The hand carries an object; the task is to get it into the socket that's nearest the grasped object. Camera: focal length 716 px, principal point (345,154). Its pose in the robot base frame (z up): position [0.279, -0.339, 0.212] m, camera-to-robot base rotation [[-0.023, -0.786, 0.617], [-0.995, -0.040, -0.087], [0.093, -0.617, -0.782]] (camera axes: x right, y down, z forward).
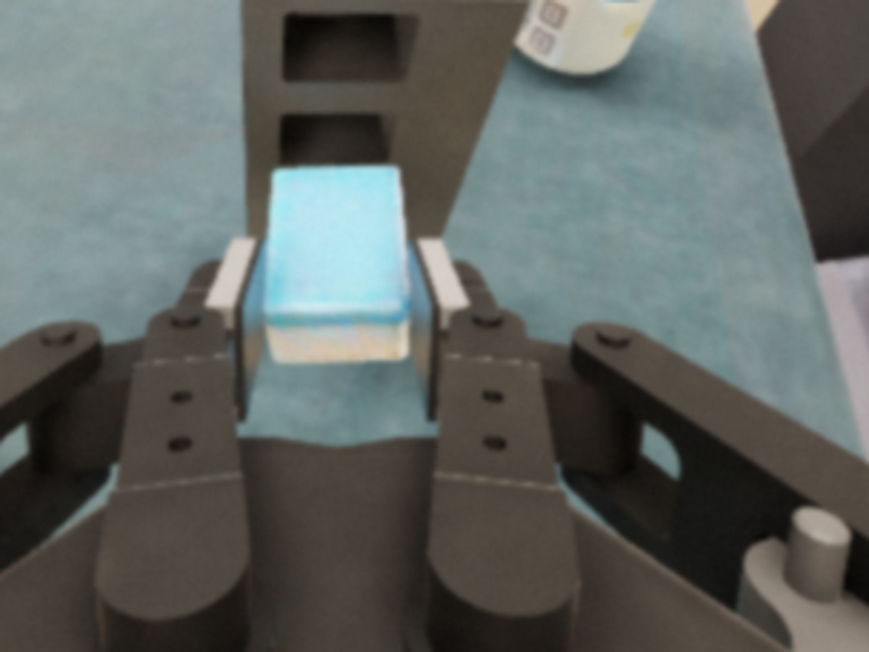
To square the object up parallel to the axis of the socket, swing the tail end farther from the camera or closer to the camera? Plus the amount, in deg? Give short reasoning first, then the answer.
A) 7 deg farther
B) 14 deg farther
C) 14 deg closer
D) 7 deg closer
If it were straight, the object would be seen about 55° from end-on
It's seen about 48° from end-on
Its tail end leans 55 - 48 = 7° closer to the camera, so its leading end points farther from the camera
=> A
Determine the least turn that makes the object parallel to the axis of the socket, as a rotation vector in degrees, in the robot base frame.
[0, -7, 5]
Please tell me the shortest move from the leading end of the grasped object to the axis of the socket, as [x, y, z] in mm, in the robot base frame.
[0.1, -1.9, -4.1]
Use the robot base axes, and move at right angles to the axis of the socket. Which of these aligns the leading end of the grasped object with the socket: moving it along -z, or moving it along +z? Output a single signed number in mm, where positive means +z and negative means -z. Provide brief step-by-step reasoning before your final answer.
Move right ≈ 1.3 mm, along [0.06, -0.99, 0.14]
Move farther from the camera ≈ 4.3 mm, along [0.01, -0.14, -0.99]
z: 1.3 × 0.14 + 4.3 × -0.99 = -4.1 mm
=> -4.1
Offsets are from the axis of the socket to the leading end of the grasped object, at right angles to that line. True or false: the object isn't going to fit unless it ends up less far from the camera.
False
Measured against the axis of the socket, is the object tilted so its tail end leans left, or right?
left
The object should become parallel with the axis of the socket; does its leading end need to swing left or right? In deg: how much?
4 deg left
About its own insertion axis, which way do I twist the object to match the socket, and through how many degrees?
Clockwise, through 7 degrees.
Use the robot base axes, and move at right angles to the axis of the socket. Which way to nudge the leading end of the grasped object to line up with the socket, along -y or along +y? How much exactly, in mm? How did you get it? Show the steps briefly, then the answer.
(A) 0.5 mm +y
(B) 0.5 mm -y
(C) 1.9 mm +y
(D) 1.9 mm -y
Move right ≈ 1.3 mm, along [0.06, -0.99, 0.14]
Move farther from the camera ≈ 4.3 mm, along [0.01, -0.14, -0.99]
y: 1.3 × -0.99 + 4.3 × -0.14 = -1.9 mm
=> D
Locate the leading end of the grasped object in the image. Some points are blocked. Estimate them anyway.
(337,193)
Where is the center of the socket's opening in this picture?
(336,140)
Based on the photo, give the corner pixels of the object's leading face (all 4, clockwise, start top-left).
(272,165), (398,162), (396,219), (281,222)
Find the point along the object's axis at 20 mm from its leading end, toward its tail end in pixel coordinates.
(337,255)
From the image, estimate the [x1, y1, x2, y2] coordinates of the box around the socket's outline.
[278, 113, 398, 165]
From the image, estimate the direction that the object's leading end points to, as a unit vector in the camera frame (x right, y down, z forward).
[-0.01, -0.71, 0.71]
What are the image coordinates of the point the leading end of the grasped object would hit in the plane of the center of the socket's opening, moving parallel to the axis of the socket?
(331,130)
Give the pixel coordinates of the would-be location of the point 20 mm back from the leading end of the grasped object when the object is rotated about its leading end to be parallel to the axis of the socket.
(343,261)
